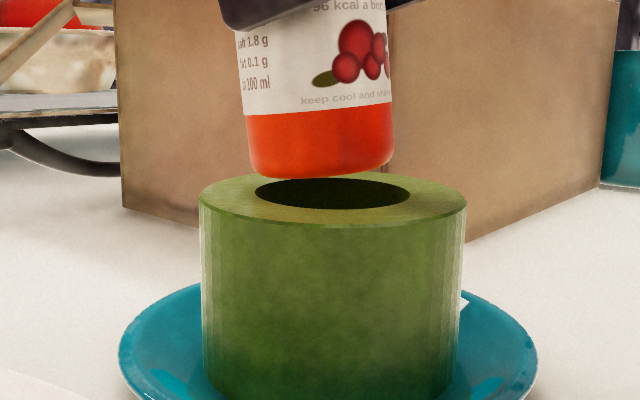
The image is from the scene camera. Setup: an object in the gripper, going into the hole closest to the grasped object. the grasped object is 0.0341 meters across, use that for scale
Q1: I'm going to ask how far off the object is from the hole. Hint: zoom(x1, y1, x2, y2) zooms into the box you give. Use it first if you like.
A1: zoom(170, 0, 490, 320)
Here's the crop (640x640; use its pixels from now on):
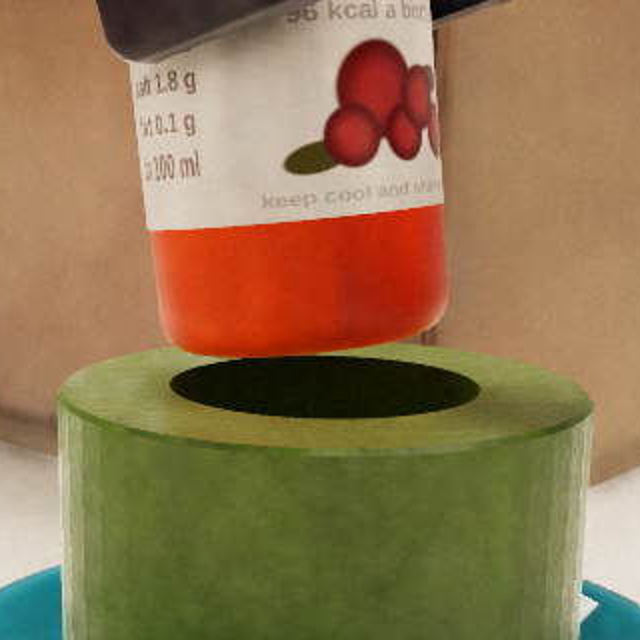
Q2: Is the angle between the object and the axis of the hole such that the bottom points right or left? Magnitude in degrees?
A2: 6° right
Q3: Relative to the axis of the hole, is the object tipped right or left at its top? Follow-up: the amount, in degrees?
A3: 6° left
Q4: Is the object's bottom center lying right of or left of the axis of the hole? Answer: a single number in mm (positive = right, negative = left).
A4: -2.3
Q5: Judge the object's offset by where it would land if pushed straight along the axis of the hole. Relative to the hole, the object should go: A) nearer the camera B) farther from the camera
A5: A
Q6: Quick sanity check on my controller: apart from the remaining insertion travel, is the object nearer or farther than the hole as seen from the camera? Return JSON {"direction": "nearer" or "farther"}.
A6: {"direction": "farther"}
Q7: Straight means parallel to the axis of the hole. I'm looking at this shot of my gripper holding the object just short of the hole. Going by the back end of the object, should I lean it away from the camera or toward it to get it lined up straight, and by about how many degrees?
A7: Toward the camera, 2°
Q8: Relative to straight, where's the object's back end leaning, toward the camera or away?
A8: It's leaning away from the camera.
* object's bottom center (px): (306, 339)
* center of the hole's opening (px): (324, 383)
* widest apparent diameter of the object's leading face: 271 px
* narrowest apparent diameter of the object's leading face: 36 px
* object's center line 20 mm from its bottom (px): (291, 167)
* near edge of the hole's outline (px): (325, 419)
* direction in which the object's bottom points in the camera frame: [0.09, 0.98, 0.18]
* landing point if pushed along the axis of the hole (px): (305, 378)
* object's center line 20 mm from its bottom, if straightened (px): (309, 166)
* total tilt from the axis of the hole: 6°
